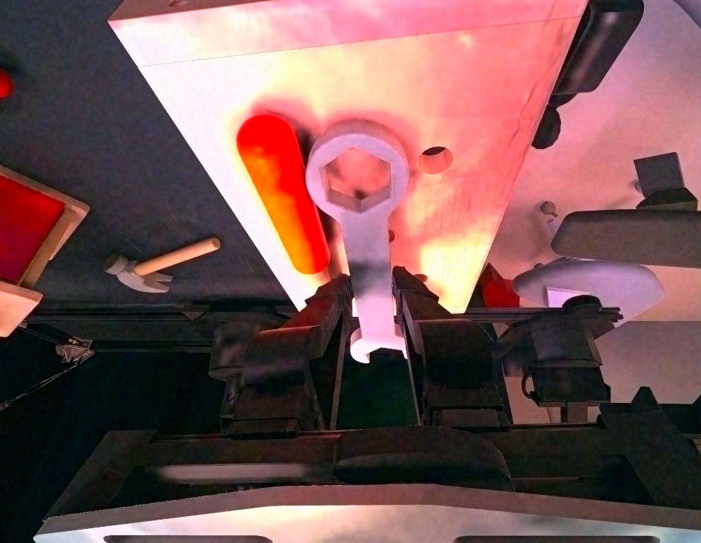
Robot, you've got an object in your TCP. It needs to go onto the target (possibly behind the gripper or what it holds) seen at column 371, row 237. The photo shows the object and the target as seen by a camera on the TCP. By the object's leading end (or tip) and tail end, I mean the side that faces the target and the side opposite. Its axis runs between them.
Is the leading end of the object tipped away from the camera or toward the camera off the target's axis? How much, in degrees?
away, 10°

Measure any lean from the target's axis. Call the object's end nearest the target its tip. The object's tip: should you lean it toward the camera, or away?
toward

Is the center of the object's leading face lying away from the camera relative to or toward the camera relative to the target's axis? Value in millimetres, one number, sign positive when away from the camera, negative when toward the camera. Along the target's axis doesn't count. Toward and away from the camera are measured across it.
11.4

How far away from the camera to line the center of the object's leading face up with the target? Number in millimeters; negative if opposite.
-11.4

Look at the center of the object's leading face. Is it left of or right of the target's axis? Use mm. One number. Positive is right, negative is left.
-0.5
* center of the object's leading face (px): (370, 276)
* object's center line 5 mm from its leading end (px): (370, 283)
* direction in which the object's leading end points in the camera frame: [0.01, -0.75, 0.66]
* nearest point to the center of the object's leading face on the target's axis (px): (371, 264)
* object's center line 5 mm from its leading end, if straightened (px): (370, 284)
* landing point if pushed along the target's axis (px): (370, 249)
